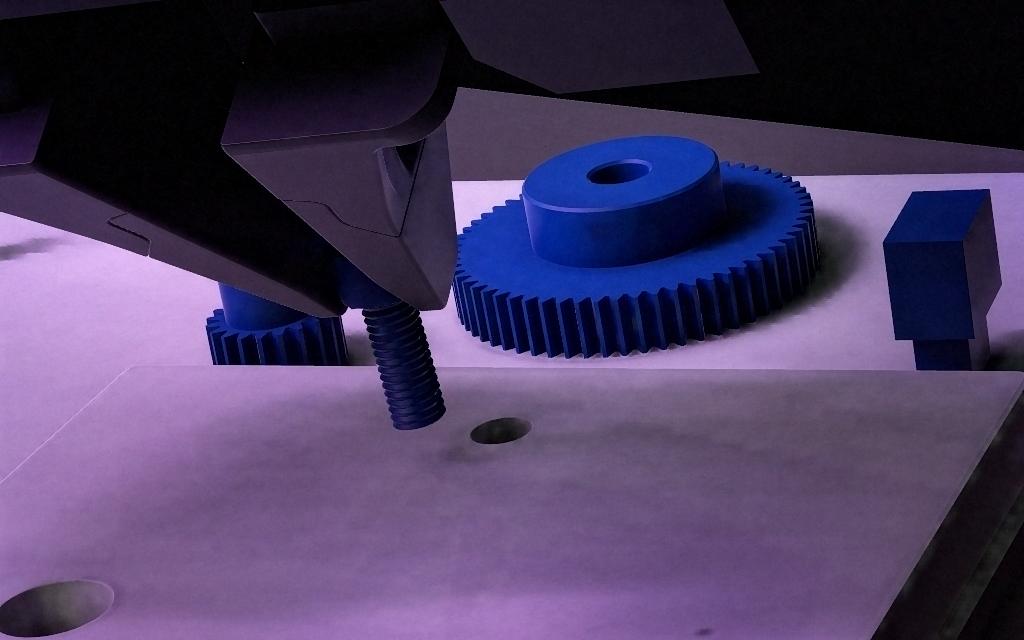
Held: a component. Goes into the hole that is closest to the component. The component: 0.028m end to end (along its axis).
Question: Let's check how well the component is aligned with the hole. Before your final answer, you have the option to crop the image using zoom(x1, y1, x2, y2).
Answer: zoom(220, 250, 550, 580)
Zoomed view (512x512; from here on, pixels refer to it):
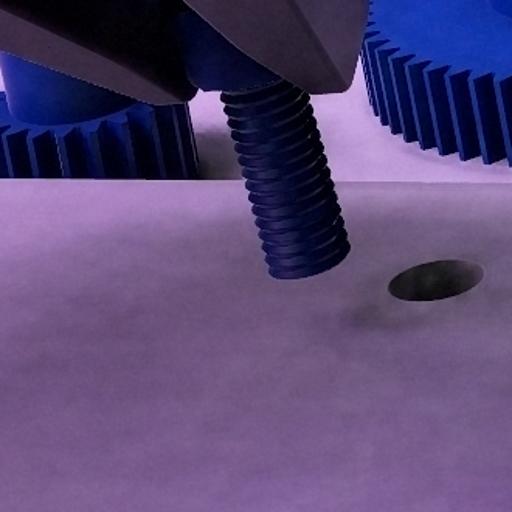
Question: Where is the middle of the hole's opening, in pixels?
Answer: (436, 279)
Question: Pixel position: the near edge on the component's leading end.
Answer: (312, 277)
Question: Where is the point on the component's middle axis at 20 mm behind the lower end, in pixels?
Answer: (257, 66)
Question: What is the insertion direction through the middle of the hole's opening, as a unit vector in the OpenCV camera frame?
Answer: [0.16, 0.91, 0.37]
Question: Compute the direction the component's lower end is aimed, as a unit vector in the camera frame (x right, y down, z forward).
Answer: [0.23, 0.91, 0.34]
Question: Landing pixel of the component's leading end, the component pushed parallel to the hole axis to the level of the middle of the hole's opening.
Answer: (320, 315)
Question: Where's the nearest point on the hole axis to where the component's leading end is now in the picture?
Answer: (426, 225)
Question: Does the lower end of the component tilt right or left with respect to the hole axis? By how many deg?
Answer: right, 4 deg
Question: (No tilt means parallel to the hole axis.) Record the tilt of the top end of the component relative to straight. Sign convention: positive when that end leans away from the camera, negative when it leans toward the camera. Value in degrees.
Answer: 2°
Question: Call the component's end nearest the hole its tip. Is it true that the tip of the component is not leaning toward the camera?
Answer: No
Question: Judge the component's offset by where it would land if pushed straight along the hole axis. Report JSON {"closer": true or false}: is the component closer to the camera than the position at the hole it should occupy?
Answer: {"closer": true}
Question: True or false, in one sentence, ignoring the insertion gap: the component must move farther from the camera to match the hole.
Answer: True, it must move farther from the camera.
